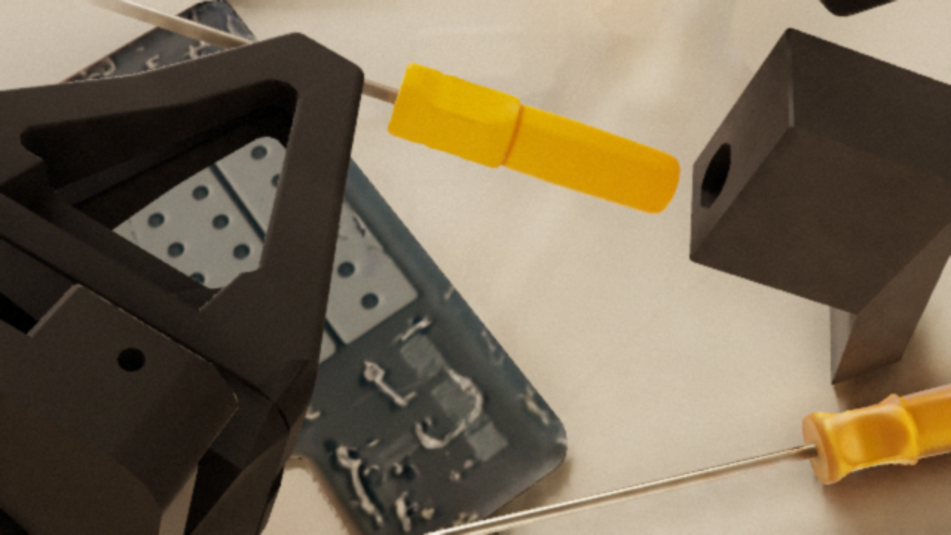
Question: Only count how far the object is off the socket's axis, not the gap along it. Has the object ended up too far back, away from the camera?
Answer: No

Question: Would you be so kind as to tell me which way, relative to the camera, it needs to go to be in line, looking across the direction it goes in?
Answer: Away from the camera

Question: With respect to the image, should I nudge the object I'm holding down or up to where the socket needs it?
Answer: up

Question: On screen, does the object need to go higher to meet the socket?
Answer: Yes

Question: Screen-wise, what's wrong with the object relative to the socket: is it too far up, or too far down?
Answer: It's too far down on the screen.

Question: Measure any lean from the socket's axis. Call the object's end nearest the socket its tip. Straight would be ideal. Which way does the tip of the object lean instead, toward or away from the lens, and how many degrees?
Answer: Toward the lens, 2°

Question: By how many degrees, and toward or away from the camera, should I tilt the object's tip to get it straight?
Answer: 2 degrees, away from the camera.
